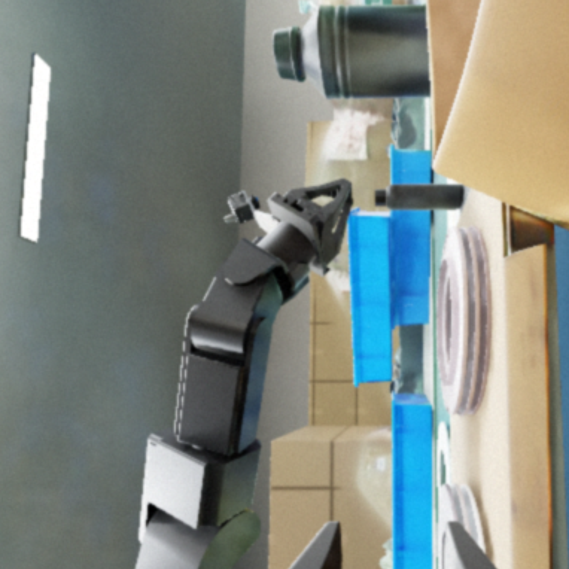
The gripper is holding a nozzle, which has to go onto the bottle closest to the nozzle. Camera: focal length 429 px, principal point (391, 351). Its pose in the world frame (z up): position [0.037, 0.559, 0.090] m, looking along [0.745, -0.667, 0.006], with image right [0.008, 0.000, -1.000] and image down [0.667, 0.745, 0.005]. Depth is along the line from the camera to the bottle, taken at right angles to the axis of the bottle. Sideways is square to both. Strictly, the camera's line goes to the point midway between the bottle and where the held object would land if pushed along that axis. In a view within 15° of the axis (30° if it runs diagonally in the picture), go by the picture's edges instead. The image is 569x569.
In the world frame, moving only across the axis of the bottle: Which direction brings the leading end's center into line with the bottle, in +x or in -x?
+x
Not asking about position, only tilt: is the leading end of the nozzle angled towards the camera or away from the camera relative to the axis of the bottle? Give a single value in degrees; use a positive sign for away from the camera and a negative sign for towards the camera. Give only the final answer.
1
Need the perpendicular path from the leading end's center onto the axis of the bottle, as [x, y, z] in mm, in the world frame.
[4.2, 5.5, 0.0]
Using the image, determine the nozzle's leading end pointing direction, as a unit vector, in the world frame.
[0.01, -0.01, -1.00]
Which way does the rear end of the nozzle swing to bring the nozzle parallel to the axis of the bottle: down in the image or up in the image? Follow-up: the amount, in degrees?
0°
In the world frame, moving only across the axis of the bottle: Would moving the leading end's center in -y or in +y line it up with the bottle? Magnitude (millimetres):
Can't tell exactly from this view: somewhere between 4.0 mm -y and 12.0 mm +y. A closer look or another angle would help.
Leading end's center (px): (351, 192)
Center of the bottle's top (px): (374, 197)
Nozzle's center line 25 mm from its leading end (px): (331, 192)
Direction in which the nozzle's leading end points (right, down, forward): [1.00, -0.01, 0.01]
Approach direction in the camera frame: [1.00, -0.01, -0.01]
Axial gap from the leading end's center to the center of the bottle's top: 30.2 mm
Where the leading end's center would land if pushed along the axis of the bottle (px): (374, 192)
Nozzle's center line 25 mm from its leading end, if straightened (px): (331, 192)
